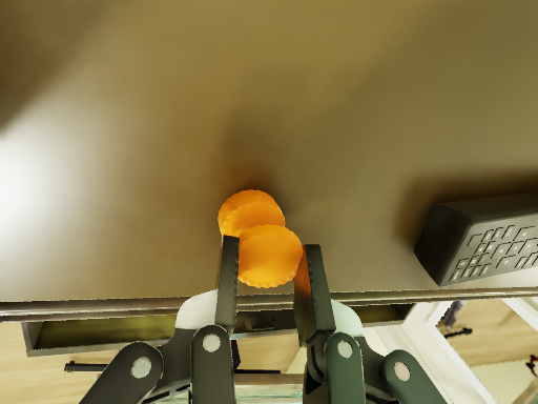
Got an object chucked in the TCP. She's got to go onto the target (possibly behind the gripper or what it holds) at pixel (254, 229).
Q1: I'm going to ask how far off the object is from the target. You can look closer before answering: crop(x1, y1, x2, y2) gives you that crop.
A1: crop(200, 170, 320, 290)
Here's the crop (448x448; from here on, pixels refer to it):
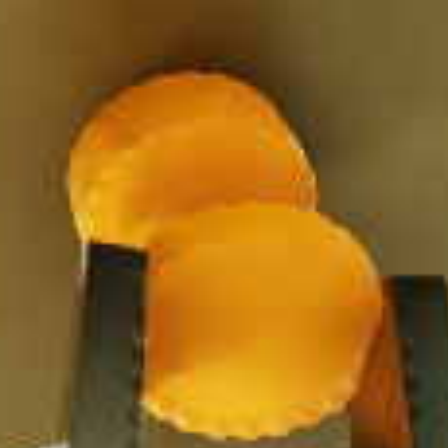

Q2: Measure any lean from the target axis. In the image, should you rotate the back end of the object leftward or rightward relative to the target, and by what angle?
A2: Rightward, 10°

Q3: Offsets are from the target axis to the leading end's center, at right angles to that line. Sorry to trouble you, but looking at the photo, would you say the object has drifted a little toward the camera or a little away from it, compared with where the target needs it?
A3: away

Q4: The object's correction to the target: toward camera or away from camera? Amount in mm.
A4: Toward camera, 1 mm.

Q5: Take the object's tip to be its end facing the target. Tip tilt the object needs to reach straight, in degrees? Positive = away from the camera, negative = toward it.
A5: -3°

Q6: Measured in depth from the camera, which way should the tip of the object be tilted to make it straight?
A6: Toward the camera

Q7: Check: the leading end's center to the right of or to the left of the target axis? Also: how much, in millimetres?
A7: 2 mm right

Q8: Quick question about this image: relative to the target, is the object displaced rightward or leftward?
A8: It's displaced rightward.
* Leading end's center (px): [247, 306]
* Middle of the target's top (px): [202, 221]
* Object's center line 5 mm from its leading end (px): [250, 335]
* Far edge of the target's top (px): [234, 304]
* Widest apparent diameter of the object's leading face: 263 px
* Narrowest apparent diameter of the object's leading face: 199 px
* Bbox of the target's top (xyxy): [81, 117, 316, 314]
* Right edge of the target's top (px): [315, 178]
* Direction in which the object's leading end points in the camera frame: [-0.09, -0.54, 0.84]
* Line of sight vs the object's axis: 42 deg
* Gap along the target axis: 16 mm
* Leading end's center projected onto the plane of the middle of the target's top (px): [215, 223]
